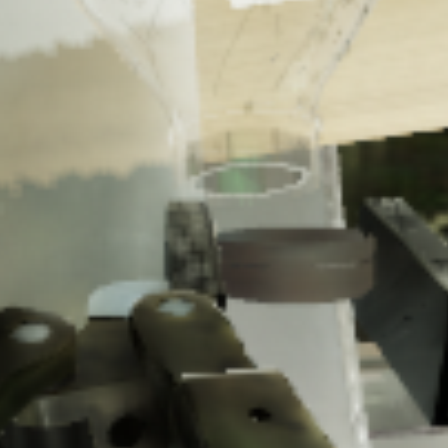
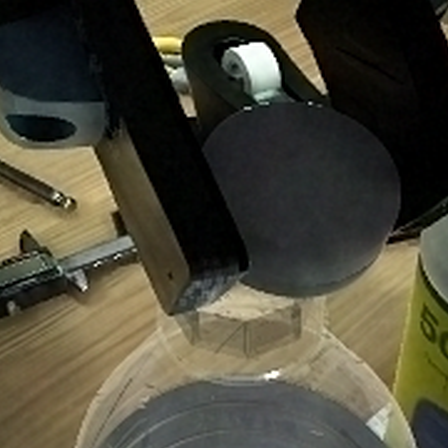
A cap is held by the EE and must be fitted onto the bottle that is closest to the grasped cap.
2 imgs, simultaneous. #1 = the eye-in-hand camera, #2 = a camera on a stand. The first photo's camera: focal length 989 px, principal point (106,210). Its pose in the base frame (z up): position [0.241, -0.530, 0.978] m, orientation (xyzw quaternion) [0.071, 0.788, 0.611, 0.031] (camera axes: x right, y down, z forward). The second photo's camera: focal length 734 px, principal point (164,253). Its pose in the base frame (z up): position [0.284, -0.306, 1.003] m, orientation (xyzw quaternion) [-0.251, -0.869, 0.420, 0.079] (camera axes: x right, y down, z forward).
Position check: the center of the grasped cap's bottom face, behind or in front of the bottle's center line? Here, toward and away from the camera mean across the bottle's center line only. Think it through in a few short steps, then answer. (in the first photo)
The first photo: leading end at (290,234), bottle at (247,181)
The second photo: leading end at (286,214), bottle at (240,275)
Let g be the gap along the axis, d the offset away from the first photo's camera, and s the offset to the right in the first photo
s ≈ 6.3 mm
In the first photo it looks 9.4 mm out along the axis: 0.96 g + 0.27 d - 0.01 s = 9.4
In the second photo it looks 8.2 mm out along the axis: 0.75 g - 0.53 d + 0.39 s = 8.2
Solving: g = 9.2 mm, d = 2.2 mm
Answer: Behind
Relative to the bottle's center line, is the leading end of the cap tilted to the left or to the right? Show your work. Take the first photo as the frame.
Leading end at (290,234)
10 mm back along its center line: (291,294)
If it were straight, that would be at (296,294)
The difference has a component of 4.3 px to the left
At about 6.23 px/mm, that's 4.3 / 6.23 = 0.7 mm
Its tail end leans asin(0.7 / 10) = 4° that way, so its leading end points to the right
Answer: Right
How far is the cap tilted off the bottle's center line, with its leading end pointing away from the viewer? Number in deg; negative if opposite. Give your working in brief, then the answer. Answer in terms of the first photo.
If it were straight, the cap would be seen about 77° from end-on
It's seen about 96° from end-on
Its tail end leans 96 - 77 = 19° away from the viewer, so its leading end points toward the viewer
Answer: -19
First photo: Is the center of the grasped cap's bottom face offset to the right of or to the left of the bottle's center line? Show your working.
Leading end at (290,234), bottle at (247,181)
Gap along the axis ≈ 9.2 mm
Pushed straight on, it lands at (286,181)
Its miss has a component of 38.3 px to the right
Scale that way ≈ 6.11 px/mm
Offset = 38.3 / 6.11 = 6.3 mm
Answer: Right
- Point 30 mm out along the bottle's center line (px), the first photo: (261,362)
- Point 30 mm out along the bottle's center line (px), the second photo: (238,82)
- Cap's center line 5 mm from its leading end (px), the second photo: (294,192)
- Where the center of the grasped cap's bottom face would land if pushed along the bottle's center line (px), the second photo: (284,266)
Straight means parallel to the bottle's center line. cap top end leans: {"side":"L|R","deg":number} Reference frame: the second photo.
{"side":"R","deg":9}
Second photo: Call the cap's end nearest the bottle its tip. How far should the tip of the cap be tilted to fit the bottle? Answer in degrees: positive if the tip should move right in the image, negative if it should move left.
+9°
